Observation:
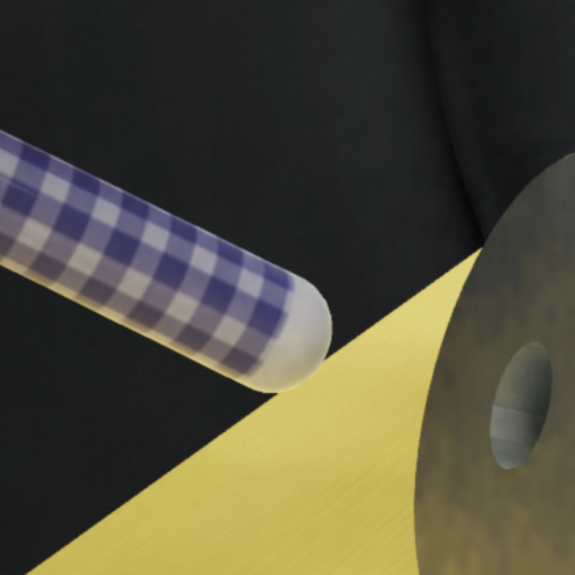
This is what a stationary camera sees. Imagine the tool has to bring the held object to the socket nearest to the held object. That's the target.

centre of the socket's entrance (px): (519, 405)
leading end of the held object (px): (320, 356)
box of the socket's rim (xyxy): [490, 341, 552, 469]
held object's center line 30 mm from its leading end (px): (86, 236)
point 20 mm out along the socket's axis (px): (353, 366)
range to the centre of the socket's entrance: 16.4 cm
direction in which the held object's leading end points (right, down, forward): [0.84, 0.41, 0.35]
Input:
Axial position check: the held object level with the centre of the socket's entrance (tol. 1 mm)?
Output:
no
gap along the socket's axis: 21.0 mm
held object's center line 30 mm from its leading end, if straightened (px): (63, 295)
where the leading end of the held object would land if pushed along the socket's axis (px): (486, 395)
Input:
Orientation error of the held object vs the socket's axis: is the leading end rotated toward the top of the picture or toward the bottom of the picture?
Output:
down
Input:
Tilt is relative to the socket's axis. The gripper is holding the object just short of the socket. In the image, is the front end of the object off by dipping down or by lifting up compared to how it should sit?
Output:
down
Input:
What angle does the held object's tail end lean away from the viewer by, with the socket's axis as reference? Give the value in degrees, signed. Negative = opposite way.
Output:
-5
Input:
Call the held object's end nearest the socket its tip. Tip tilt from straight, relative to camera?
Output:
5° away from the camera.
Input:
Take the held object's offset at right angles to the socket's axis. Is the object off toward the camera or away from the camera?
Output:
away from the camera
